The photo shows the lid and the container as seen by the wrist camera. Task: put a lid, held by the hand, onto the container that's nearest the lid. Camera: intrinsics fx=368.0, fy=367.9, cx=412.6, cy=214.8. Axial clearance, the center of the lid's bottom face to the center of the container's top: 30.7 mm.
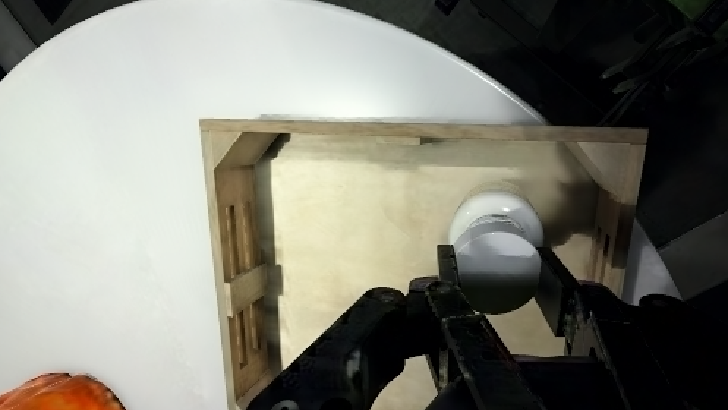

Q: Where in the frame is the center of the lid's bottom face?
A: x=491, y=263
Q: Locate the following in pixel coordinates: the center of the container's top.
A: x=494, y=252
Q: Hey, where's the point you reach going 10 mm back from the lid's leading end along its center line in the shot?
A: x=495, y=274
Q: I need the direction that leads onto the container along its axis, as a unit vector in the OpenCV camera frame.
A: [0.21, -0.21, 0.95]
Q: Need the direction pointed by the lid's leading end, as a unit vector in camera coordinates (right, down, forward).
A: [0.02, -0.32, 0.95]
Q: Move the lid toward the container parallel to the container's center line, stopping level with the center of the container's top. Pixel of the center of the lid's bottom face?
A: x=492, y=244
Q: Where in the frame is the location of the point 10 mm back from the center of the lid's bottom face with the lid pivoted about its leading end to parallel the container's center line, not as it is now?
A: x=491, y=271
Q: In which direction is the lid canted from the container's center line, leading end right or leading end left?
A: Left
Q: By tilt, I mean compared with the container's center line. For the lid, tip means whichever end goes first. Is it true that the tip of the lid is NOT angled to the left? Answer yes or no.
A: no
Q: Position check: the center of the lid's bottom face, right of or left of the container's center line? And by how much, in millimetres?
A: Left, 1 mm
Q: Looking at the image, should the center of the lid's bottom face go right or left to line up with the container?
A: Right
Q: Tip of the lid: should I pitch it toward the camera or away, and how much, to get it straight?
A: Away, 7°
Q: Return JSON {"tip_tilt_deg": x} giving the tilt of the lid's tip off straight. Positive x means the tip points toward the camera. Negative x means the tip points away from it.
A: {"tip_tilt_deg": 7}
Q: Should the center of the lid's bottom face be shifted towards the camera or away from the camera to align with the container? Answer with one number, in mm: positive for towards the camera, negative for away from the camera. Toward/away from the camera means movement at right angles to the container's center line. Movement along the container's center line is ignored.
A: -4
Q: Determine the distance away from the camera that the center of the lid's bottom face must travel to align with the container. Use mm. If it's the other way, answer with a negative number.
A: 4
